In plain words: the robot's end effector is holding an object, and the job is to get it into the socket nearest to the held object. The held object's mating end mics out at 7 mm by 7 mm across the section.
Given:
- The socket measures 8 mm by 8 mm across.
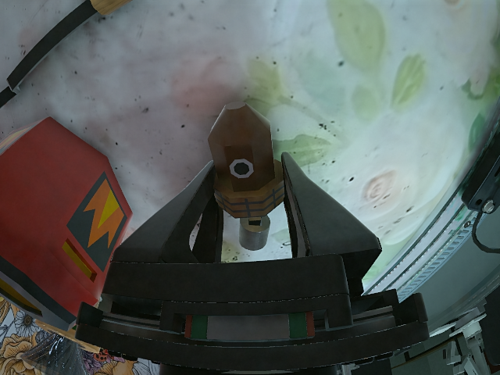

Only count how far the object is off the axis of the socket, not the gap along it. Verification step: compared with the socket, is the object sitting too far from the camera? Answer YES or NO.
YES
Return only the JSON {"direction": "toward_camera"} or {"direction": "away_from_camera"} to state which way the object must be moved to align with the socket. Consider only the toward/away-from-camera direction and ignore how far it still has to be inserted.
{"direction": "toward_camera"}
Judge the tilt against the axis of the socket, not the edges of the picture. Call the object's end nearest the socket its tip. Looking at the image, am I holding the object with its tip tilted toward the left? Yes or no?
No
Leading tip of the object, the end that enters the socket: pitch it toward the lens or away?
Toward the lens
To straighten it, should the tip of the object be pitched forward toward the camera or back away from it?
The tip should be pitched forward toward the camera.
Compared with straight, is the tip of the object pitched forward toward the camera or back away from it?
The tip is pitched back away from the camera.
